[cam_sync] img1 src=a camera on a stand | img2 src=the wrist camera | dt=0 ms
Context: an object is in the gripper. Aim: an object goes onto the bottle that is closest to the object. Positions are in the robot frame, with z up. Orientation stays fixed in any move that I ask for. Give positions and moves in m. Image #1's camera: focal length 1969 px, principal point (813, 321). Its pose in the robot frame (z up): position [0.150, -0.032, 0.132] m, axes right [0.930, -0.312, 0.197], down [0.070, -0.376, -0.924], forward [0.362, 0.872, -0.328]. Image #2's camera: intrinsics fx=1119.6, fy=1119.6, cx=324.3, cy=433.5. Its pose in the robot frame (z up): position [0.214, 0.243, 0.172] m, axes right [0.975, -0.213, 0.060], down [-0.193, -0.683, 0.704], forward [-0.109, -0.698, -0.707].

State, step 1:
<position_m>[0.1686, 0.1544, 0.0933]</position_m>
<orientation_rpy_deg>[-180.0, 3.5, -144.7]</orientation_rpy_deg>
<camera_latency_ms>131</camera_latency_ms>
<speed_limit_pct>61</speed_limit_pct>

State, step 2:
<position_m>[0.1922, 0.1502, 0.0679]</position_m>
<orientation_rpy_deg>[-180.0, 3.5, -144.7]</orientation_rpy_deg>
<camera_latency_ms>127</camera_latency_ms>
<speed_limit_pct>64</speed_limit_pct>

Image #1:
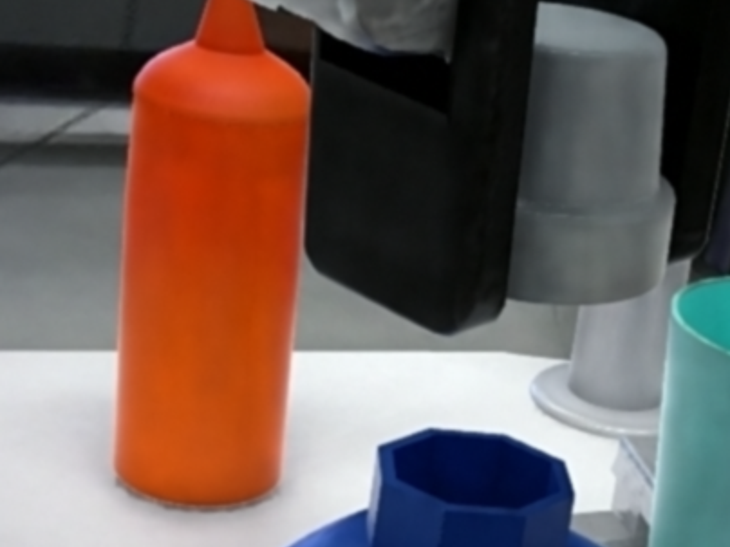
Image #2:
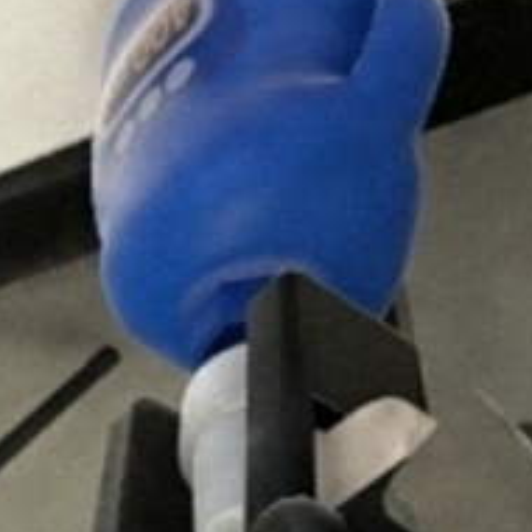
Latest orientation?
[-180.0, 3.5, -144.7]
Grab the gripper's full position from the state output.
[0.1922, 0.1502, 0.0679]
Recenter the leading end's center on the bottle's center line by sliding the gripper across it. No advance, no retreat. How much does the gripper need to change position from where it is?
[-0.0046, -0.0078, 0.0000]
